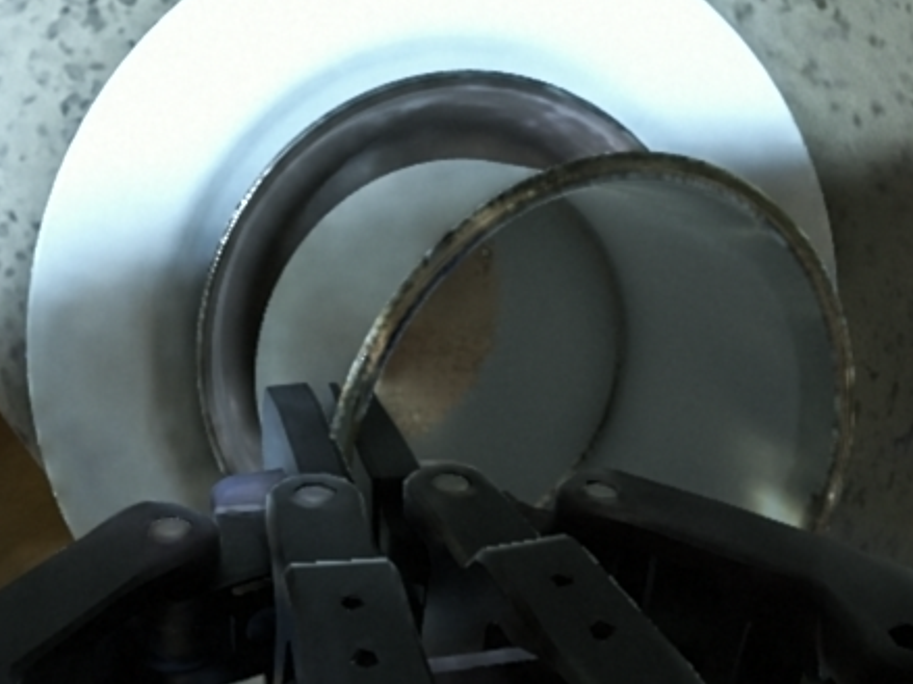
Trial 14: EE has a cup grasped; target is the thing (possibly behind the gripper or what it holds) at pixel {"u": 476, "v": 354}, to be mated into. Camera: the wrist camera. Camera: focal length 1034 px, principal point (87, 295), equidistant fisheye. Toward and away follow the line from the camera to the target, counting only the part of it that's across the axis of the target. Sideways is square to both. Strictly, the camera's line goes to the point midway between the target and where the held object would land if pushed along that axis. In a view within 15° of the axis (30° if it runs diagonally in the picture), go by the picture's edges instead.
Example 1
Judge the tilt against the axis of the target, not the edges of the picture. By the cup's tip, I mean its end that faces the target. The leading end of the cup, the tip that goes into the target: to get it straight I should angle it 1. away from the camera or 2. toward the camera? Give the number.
1

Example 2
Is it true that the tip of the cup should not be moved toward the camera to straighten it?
Yes

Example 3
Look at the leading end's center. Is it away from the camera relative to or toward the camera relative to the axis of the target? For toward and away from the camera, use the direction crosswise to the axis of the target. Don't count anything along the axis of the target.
Toward

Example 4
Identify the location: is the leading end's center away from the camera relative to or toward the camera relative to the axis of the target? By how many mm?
Toward, 7 mm
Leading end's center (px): (451, 363)
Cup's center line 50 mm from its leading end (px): (547, 426)
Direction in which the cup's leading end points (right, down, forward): [-0.03, -0.16, 0.99]
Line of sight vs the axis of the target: 19°
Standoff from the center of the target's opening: 10 mm
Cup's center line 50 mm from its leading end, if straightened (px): (520, 411)
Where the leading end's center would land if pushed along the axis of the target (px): (441, 356)
